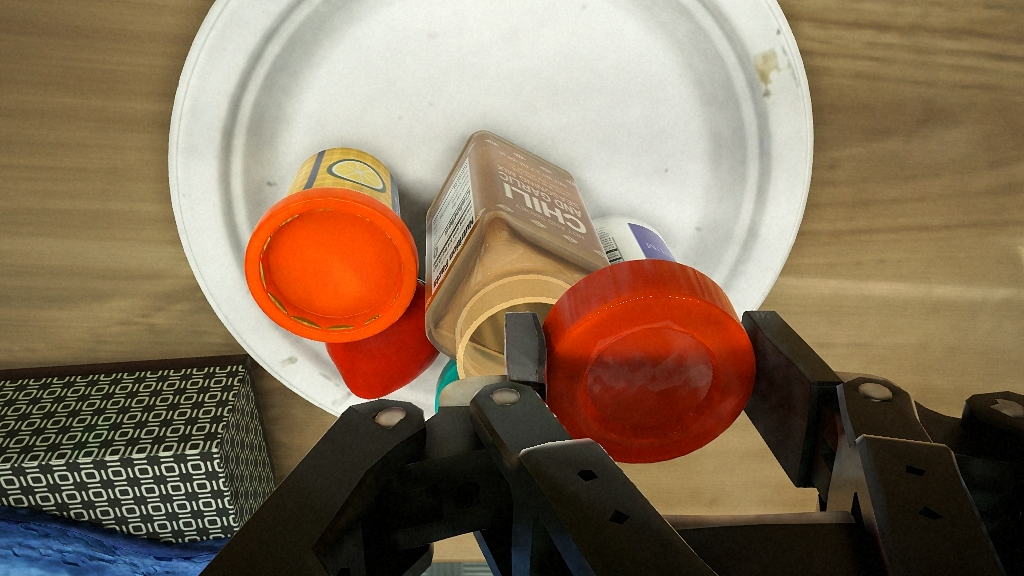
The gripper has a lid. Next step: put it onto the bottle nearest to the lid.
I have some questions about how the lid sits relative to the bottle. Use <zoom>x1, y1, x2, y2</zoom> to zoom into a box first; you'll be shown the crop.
<zoom>370, 46, 900, 576</zoom>
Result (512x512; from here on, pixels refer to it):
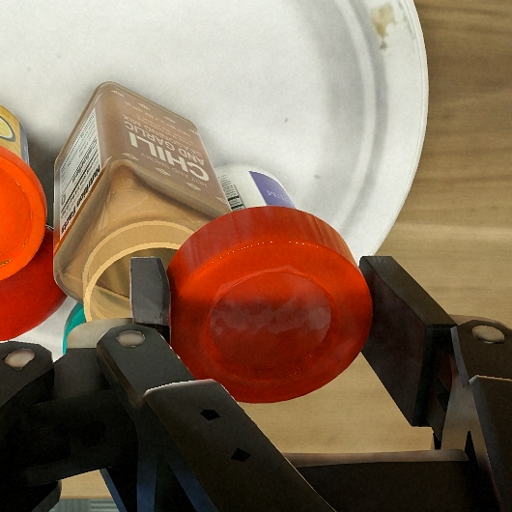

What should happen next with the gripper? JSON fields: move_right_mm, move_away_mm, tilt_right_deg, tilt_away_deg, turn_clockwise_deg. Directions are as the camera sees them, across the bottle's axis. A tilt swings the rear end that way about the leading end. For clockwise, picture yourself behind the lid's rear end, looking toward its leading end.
{"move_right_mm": -24.7, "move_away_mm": 9.3, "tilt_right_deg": 3, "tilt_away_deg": 1, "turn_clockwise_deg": 0}
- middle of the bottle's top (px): [155, 303]
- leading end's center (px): [258, 290]
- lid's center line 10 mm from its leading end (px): [267, 316]
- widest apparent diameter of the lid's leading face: 195 px
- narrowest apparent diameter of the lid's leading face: 157 px
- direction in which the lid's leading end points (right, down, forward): [-0.04, -0.49, 0.87]
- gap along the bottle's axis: 20 mm
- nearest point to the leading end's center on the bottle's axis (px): [165, 351]
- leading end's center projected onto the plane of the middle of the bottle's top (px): [240, 246]
